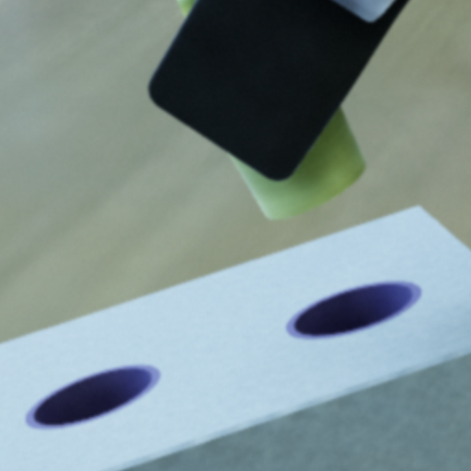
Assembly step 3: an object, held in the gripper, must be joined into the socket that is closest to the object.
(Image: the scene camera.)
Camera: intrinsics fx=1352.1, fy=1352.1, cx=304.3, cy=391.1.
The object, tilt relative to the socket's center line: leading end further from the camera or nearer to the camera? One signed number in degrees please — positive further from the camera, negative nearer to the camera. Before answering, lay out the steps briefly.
Leading end at [316, 189]
10 mm back along its center line: [283, 126]
If it were straight, that would be at [295, 120]
The difference has a component of 0.8 px nearer to the camera
At about 1.3 px/mm, that's 0.8 / 1.3 = 0.6 mm
Its back end leans asin(0.6 / 10) = 3° that way, so its leading end points further from the camera
Answer: 3
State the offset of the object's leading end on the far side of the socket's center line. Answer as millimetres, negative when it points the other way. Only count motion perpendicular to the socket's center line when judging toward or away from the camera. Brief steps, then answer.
Leading end at [316, 189], socket at [353, 309]
Gap along the axis ≈ 22.1 mm
Pushed straight in, it lands at [358, 333]
Its miss has a component of 24.7 px nearer to the camera
Scale that way ≈ 2.15 px/mm
Offset = 24.7 / 2.15 = 11.5 mm
Answer: -11.5
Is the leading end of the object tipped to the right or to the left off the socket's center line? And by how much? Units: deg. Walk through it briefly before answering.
Leading end at [316, 189]
10 mm back along its center line: [283, 126]
If it were straight, that would be at [295, 120]
The difference has a component of 13.7 px to the left
At about 7.34 px/mm, that's 13.7 / 7.34 = 1.9 mm
Its back end leans asin(1.9 / 10) = 11° that way, so its leading end points to the right
Answer: right, 11°
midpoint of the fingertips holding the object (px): [233, 107]
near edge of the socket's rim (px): [359, 328]
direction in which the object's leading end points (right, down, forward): [0.45, 0.80, 0.40]
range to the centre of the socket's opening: 20.7 cm
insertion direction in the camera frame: [0.28, 0.89, 0.36]
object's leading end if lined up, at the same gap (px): [312, 171]
